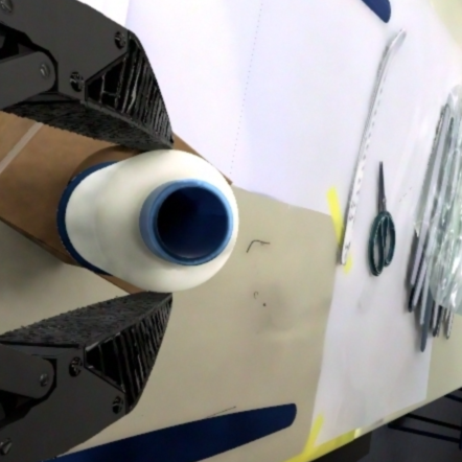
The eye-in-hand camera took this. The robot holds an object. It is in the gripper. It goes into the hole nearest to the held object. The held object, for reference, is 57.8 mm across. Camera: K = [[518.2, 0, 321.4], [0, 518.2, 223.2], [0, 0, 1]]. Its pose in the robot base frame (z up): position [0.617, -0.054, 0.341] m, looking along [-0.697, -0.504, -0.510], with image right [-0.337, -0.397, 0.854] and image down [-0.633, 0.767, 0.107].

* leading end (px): [120, 218]
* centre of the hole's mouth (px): [127, 201]
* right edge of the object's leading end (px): [176, 211]
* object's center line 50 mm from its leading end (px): [144, 219]
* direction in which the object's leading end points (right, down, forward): [-0.54, -0.01, 0.84]
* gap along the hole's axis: 23.9 mm
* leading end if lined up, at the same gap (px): [136, 210]
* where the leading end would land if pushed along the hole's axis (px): [111, 208]
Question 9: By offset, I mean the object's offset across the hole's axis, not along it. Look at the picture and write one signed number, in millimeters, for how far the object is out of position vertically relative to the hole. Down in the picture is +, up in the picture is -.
+3.1 mm
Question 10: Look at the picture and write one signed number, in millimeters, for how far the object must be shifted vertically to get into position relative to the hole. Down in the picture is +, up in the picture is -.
-3.1 mm
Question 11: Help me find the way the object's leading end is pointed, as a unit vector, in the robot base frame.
[-0.40, -0.22, -0.89]
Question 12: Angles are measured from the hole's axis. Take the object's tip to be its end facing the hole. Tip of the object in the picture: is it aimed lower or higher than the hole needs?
lower
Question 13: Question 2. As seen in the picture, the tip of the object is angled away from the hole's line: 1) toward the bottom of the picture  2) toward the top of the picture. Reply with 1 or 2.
1
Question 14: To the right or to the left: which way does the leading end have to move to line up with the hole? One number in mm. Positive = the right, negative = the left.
8.2
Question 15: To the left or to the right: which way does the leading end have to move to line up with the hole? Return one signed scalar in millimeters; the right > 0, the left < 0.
8.2
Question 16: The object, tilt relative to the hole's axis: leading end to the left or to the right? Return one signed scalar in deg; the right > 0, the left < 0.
-3
